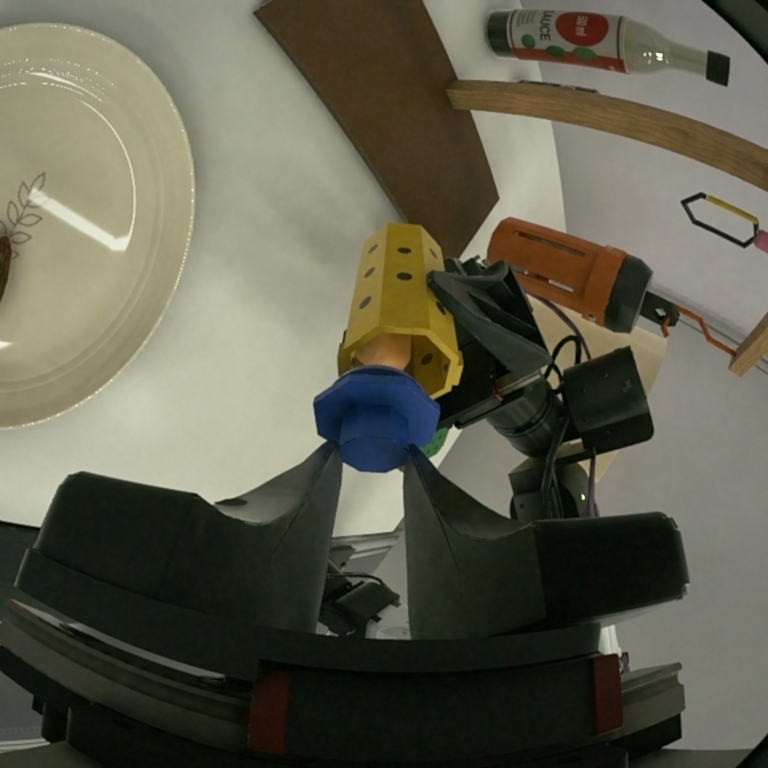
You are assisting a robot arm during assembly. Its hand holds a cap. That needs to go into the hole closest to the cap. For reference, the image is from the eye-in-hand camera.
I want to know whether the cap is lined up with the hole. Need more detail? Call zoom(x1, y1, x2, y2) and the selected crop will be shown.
zoom(270, 270, 500, 500)
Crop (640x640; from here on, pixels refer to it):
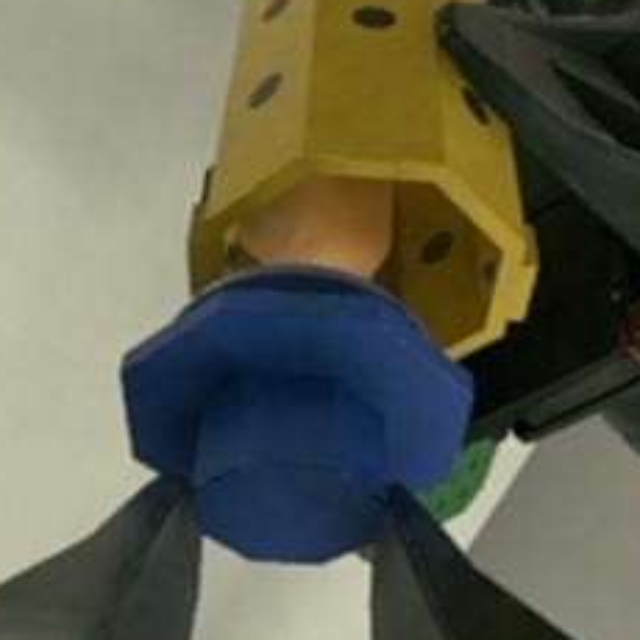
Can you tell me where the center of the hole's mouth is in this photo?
(360, 282)
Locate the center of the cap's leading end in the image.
(298, 348)
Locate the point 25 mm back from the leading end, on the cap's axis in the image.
(289, 492)
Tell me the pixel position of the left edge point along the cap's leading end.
(175, 342)
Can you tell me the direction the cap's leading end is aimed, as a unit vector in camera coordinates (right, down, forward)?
[0.04, -0.73, 0.68]
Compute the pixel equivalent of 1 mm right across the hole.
6.8
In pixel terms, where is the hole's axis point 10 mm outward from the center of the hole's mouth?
(359, 332)
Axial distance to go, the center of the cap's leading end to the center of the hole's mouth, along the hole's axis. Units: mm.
9.1 mm
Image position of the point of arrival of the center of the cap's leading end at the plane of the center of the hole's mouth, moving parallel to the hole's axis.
(302, 302)
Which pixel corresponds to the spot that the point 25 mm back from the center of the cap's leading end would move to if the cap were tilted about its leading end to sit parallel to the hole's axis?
(288, 492)
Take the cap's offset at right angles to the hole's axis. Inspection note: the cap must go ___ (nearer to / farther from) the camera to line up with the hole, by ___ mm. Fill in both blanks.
Nearer to, 4.9 mm
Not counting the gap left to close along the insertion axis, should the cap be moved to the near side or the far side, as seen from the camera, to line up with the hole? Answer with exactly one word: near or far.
near
